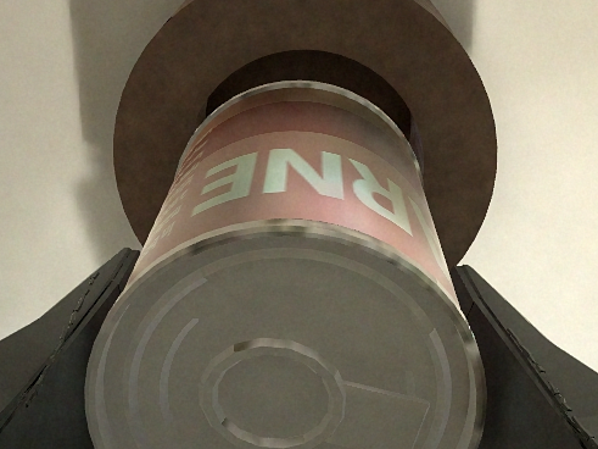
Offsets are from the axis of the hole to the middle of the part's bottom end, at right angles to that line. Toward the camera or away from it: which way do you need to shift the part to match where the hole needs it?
Away
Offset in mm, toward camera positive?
1 mm
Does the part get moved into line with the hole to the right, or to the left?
right
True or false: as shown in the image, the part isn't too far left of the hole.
False
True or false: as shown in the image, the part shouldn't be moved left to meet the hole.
True
